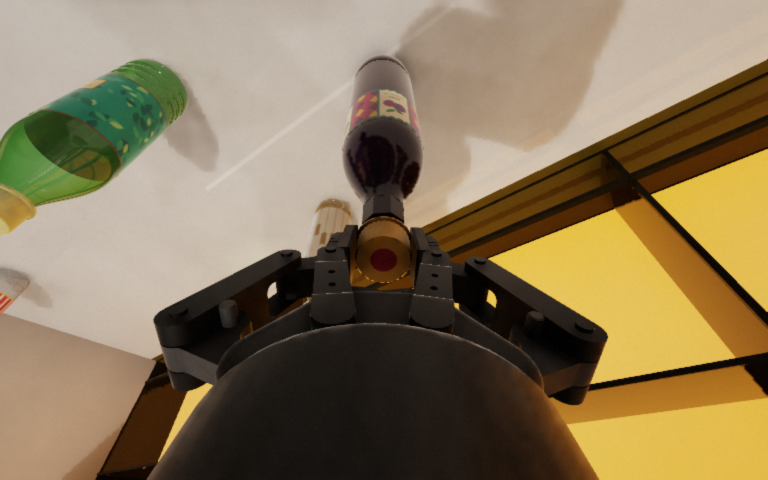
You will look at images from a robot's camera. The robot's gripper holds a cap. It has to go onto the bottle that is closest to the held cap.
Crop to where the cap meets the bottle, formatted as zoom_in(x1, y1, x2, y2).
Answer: zoom_in(320, 190, 430, 300)
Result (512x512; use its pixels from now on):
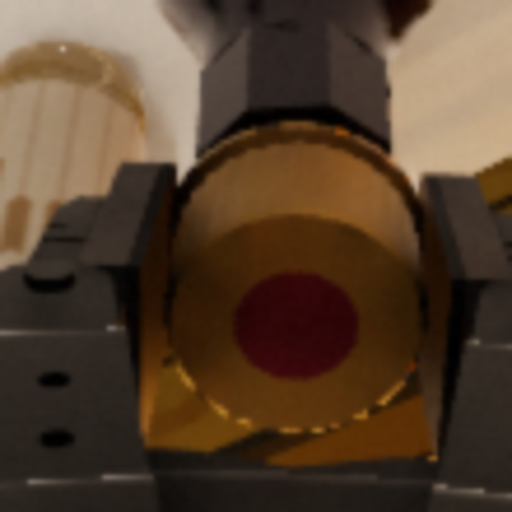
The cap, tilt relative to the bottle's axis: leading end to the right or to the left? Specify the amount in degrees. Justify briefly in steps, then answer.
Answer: Leading end at [295, 244]
10 mm back along its center line: [295, 283]
If it were straight, that would be at [295, 305]
The difference has a component of 0.3 px to the right
At about 8.41 px/mm, that's 0.3 / 8.41 = 0.0 mm
Its back end leans asin(0.0 / 10) = 0° that way
Final answer: 0 deg
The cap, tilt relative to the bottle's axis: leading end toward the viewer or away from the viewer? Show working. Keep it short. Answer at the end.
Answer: Leading end at [295, 244]
10 mm back along its center line: [295, 283]
If it were straight, that would be at [295, 305]
The difference has a component of 18.5 px toward the viewer
At about 5.53 px/mm, that's 18.5 / 5.53 = 3.3 mm
Its back end leans asin(3.3 / 10) = 19° that way, so its leading end points away from the viewer
Final answer: Away
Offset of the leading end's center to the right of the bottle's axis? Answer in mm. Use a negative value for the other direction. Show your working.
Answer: Leading end at [295, 244], bottle at [296, 179]
Gap along the axis ≈ 7.6 mm
Pushed straight on, it lands at [295, 201]
Its miss has a component of 0.8 px to the left
Scale that way ≈ 7.85 px/mm
Offset = 0.8 / 7.85 = 0.1 mm
Final answer: -0.1
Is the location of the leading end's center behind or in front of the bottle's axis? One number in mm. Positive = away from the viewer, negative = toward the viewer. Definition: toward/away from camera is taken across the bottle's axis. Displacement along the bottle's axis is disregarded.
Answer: +3.9
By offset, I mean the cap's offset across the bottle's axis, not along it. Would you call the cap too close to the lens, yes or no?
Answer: No
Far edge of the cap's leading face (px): [295, 357]
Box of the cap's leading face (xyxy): [163, 122, 428, 357]
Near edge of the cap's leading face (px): [295, 121]
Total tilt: 20 deg
